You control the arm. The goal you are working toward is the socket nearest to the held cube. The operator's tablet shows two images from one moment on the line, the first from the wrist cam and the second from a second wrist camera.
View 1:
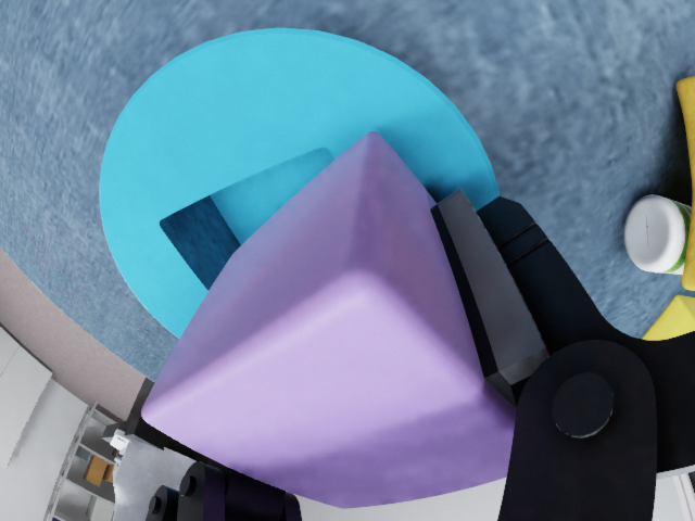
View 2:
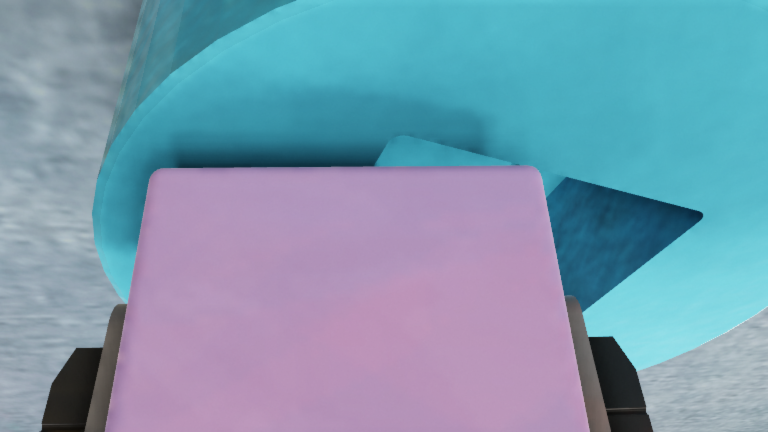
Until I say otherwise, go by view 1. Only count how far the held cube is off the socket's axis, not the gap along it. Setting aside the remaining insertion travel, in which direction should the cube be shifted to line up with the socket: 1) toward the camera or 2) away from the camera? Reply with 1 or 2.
2
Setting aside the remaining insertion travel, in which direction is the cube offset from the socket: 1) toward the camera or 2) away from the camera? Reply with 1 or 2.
1
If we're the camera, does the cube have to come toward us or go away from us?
away from us
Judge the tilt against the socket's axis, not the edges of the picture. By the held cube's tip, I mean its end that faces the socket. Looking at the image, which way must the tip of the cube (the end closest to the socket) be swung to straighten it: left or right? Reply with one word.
left
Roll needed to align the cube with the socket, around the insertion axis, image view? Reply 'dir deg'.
cw 21
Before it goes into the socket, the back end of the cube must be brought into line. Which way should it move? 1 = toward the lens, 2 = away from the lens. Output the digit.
2
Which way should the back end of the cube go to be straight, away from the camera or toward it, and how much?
Away from the camera, 3 degrees.
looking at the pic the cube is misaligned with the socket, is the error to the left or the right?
to the right
